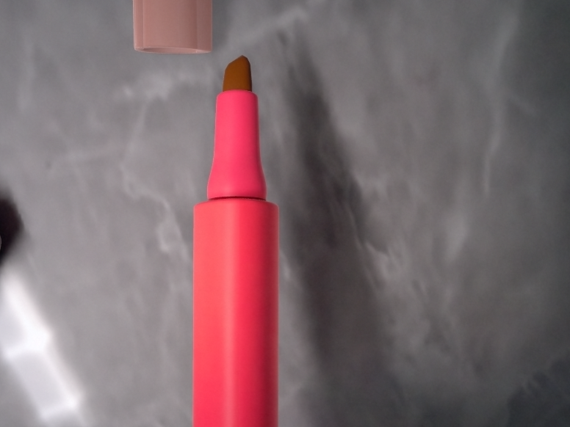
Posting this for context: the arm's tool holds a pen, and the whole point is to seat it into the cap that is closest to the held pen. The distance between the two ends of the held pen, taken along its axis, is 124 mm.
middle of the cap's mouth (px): (170, 50)
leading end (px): (240, 55)
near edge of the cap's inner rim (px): (169, 47)
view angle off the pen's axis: 68 degrees
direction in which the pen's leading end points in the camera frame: [0.00, -1.00, -0.01]
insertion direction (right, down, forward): [0.02, -0.95, -0.31]
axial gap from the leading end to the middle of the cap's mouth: 1.7 mm
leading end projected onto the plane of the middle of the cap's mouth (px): (240, 44)
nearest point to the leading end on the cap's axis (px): (170, 59)
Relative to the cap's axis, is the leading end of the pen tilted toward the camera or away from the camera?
away
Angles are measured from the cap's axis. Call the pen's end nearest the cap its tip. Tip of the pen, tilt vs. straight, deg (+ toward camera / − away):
-18°
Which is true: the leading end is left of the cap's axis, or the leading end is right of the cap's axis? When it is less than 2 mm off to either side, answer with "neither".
right
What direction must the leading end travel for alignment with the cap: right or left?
left
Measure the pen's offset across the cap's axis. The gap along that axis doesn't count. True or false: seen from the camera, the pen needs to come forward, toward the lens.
False
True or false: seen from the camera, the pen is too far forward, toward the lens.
True
